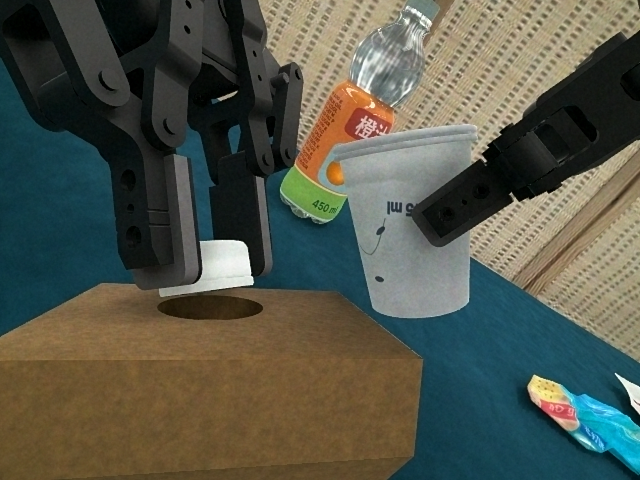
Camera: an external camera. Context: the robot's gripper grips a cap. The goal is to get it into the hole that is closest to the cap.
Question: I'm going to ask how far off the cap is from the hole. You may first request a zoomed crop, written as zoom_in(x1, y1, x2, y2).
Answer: zoom_in(80, 170, 300, 390)
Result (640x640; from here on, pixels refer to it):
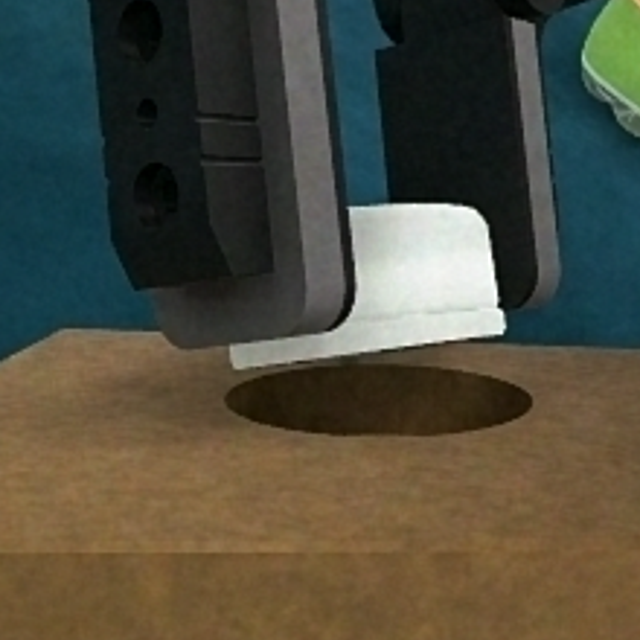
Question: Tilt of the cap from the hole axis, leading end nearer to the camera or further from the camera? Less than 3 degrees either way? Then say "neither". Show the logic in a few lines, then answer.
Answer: If it were straight, the cap would be seen about 78° from end-on
It's seen about 90° from end-on
Its back end leans 90 - 78 = 12° further from the camera, so its leading end points nearer to the camera
Answer: Nearer
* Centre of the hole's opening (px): [384, 396]
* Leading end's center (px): [374, 355]
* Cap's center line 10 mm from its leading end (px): [364, 271]
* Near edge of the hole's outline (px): [382, 437]
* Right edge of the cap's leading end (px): [506, 336]
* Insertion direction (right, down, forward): [-0.08, 1.00, 0.06]
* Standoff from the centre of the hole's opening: 5.4 mm
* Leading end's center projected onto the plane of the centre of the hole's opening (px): [371, 400]
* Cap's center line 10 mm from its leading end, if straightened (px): [379, 271]
